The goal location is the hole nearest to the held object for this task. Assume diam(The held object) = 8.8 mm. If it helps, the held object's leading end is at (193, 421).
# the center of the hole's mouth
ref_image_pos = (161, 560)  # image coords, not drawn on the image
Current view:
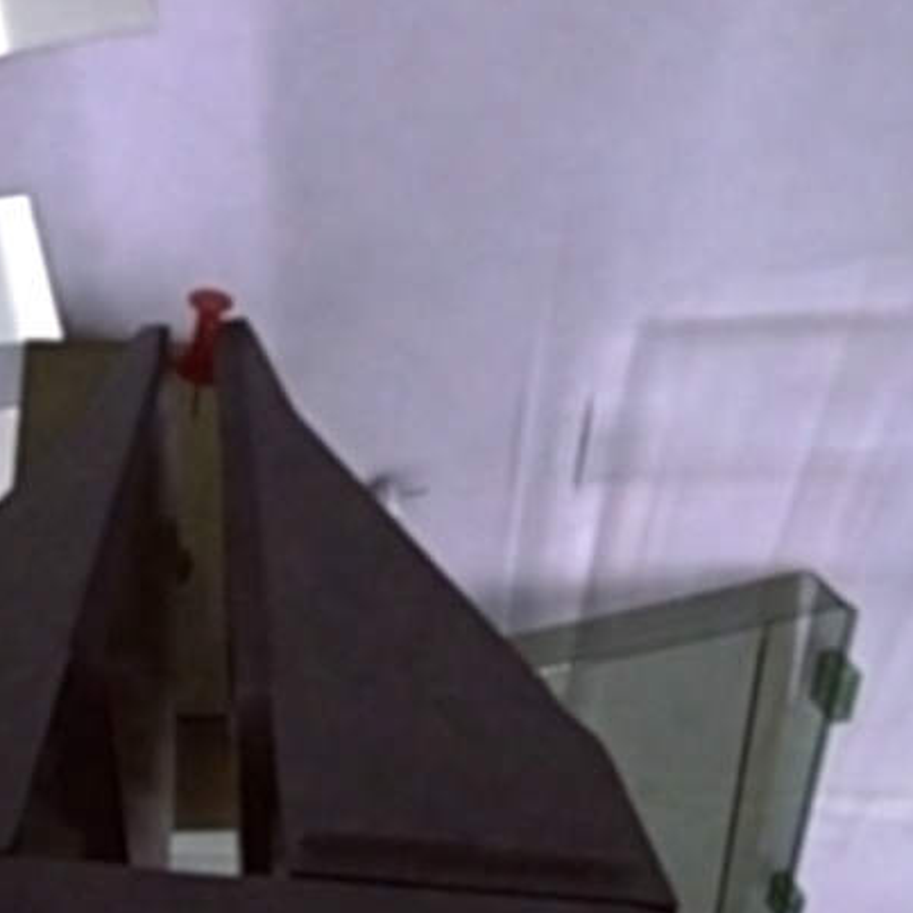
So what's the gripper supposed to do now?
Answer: Swing the held object's rear end 5° nearer to the camera, pivoting on its leading end. Move the held object 2.0 mm to the left and 1.6 mm nearer to the camera. Then slide it straight in.
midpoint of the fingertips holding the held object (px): (202, 394)
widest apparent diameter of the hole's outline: 65 px
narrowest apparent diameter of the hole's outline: 53 px
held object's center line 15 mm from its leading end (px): (205, 339)
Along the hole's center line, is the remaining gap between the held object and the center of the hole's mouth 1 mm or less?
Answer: no
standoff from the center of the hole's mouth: 31.0 mm
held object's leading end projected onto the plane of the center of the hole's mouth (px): (173, 555)
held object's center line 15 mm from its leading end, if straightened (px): (204, 344)
